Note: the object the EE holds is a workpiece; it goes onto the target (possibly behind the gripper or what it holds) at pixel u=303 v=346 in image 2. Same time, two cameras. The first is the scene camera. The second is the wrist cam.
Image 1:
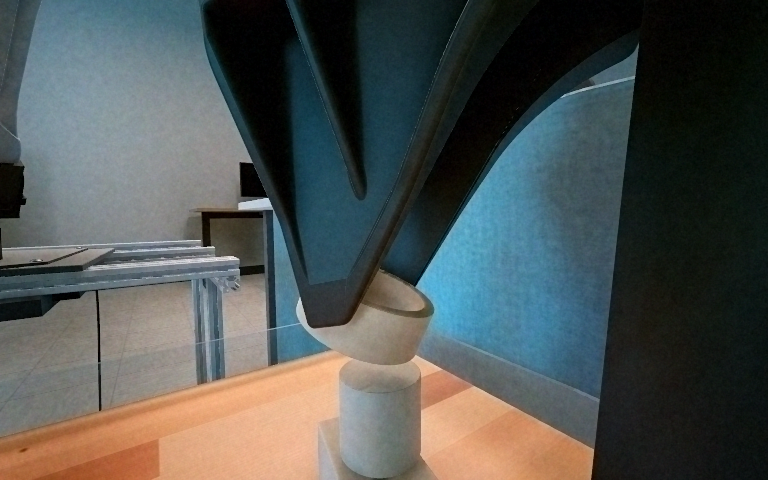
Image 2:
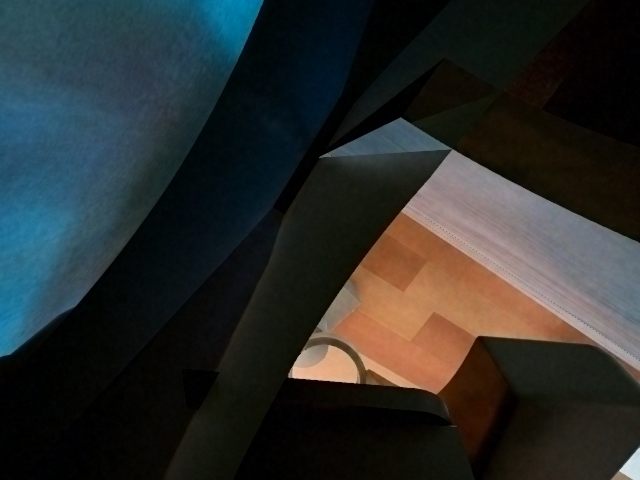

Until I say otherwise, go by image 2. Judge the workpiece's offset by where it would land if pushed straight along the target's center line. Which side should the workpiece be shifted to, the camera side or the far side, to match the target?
The camera side, 2.8 mm.

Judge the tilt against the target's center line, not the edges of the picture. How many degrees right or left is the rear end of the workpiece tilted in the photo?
3° left.

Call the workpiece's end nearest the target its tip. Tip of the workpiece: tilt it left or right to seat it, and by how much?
Left by 3°

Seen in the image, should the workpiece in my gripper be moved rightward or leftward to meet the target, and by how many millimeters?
Leftward, 11.3 mm

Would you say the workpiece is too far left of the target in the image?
No

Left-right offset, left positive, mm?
-11.3 mm

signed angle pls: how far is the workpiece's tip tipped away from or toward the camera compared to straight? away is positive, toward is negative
+22°

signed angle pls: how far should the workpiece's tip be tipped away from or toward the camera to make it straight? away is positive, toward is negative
-22°
